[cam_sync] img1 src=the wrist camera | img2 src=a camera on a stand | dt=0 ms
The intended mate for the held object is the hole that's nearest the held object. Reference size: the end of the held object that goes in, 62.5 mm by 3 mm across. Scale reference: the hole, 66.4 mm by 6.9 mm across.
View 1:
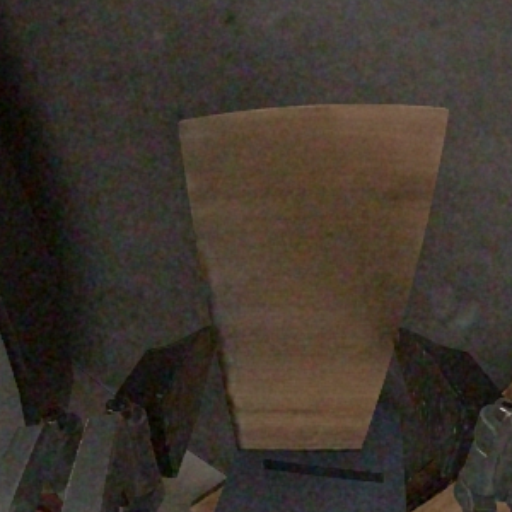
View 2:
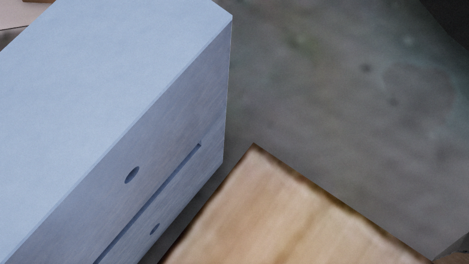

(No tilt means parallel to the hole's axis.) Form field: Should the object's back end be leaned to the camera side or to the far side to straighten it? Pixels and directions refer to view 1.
The back end should be leaned 14° to the far side.

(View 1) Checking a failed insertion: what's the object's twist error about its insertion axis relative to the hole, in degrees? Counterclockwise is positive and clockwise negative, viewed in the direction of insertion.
9°

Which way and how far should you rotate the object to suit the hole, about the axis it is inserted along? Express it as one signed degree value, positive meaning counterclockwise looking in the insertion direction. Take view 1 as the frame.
-9°

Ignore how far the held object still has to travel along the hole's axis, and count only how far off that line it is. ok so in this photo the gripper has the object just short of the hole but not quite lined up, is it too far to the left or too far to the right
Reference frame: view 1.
too far to the left

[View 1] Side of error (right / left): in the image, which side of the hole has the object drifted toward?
Left
